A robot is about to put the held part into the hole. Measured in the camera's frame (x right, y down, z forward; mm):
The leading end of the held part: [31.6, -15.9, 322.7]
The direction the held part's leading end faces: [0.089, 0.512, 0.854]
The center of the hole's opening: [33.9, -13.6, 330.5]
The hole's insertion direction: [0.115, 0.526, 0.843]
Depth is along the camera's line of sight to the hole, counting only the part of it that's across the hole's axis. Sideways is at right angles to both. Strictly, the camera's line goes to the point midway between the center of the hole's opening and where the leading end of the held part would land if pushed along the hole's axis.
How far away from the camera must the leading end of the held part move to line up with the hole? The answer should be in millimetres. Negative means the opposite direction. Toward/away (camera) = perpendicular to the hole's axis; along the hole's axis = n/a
2.2
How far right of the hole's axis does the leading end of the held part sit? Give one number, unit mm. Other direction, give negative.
-1.4
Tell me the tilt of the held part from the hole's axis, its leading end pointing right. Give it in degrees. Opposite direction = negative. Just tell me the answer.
-1
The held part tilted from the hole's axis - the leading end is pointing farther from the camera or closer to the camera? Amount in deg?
1° farther
